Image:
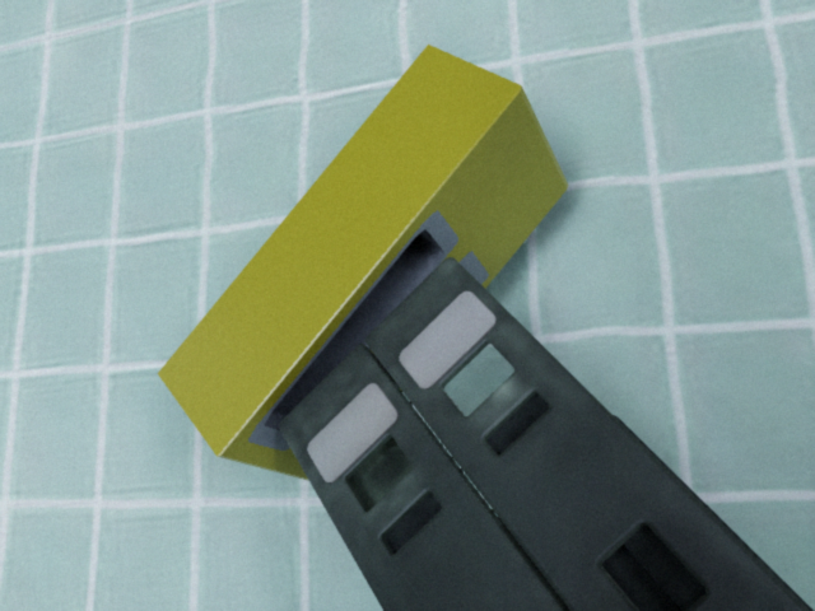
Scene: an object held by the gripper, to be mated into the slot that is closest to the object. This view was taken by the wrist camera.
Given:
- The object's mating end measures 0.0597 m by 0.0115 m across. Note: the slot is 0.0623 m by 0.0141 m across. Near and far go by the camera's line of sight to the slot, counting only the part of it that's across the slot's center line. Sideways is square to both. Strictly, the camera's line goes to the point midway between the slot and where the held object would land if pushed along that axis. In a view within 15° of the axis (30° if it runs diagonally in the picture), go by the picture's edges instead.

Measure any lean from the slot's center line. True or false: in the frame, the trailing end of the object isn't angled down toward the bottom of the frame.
False

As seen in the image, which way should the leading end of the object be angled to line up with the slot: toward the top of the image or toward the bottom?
bottom

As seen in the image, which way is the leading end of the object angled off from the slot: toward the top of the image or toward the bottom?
top
